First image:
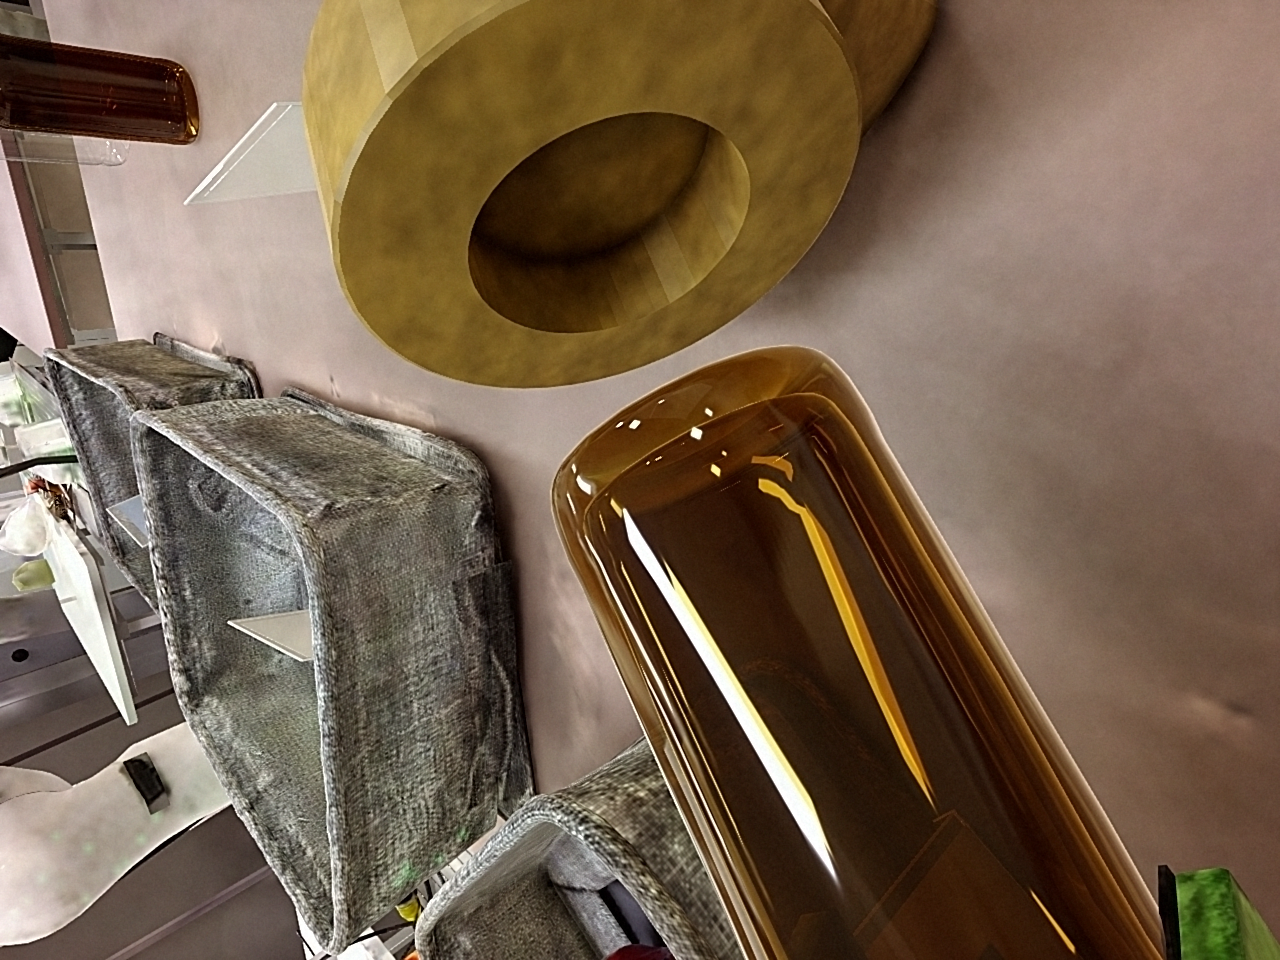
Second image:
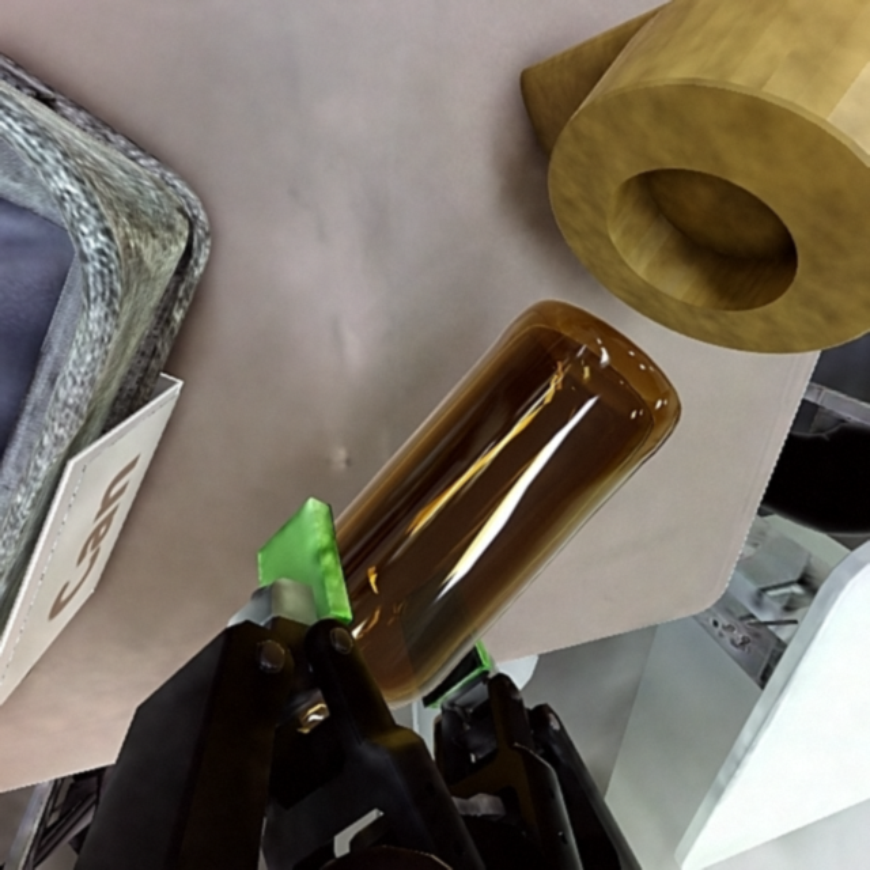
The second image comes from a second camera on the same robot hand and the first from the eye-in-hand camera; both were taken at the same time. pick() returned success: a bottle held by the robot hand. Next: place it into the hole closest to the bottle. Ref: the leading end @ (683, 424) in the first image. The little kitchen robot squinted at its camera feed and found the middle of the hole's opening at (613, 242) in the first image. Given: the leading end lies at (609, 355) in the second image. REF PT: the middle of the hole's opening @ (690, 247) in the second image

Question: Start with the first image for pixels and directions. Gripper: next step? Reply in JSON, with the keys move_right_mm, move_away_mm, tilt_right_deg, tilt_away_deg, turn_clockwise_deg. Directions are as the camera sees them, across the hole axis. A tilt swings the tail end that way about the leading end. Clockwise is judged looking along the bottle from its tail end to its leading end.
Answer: {"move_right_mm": 0.7, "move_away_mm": -0.4, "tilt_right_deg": -4, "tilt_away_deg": -7, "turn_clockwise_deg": 0}
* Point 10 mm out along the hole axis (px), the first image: (630, 283)
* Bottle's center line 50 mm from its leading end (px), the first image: (827, 707)
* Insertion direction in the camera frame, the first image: [-0.32, -0.88, 0.35]
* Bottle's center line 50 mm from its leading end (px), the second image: (490, 485)
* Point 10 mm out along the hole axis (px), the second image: (670, 275)
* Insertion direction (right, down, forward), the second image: [0.60, -0.80, 0.04]
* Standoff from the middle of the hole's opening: 39.7 mm
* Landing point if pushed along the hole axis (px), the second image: (690, 245)
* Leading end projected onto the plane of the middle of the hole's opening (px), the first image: (610, 244)
